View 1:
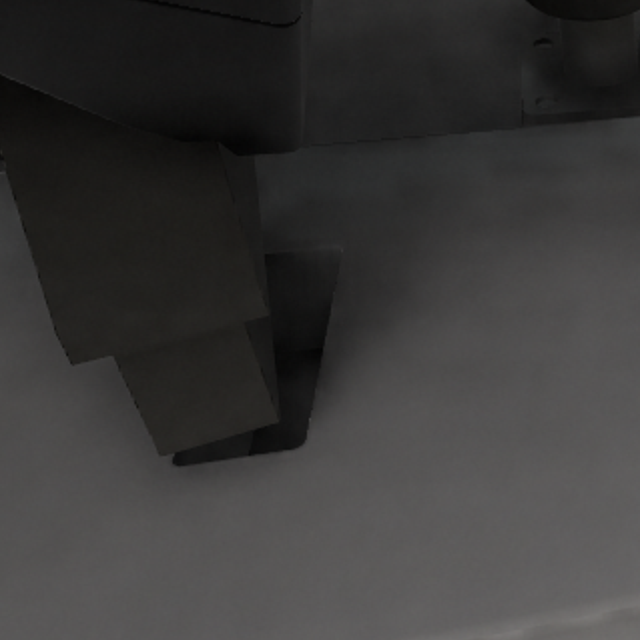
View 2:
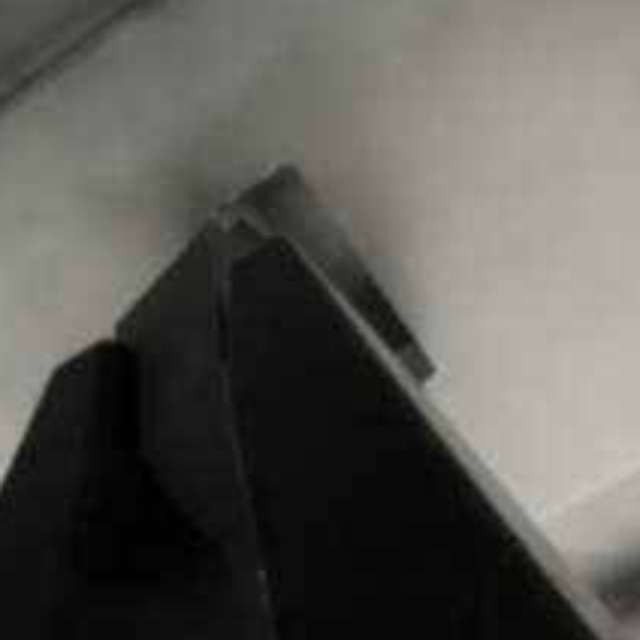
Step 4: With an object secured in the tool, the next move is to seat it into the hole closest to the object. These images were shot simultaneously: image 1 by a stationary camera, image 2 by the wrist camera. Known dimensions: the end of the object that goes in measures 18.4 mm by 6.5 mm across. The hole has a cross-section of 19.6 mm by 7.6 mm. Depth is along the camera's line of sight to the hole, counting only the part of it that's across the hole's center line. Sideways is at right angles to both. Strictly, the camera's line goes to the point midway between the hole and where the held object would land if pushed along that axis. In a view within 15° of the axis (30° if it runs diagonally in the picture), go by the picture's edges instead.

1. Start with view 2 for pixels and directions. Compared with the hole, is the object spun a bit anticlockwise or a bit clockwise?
anticlockwise
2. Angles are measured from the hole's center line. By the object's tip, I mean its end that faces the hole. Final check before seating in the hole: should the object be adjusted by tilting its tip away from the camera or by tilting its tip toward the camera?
It should be adjusted by tilting its tip 2° toward the camera.
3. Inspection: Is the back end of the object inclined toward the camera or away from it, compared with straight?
The back end is inclined 2° toward the camera.
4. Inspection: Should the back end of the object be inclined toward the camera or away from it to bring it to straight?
The back end should be inclined 2° away from the camera.
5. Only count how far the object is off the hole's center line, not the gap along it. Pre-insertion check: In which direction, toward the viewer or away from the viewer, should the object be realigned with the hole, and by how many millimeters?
Toward the viewer, 2.6 mm
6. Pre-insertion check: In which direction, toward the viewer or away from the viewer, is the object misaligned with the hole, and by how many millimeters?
Away from the viewer, 2.6 mm
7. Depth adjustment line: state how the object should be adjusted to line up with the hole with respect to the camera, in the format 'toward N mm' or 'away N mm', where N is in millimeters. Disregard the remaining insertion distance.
toward 2.6 mm
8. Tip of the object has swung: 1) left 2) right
2
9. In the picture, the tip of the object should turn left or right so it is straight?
left
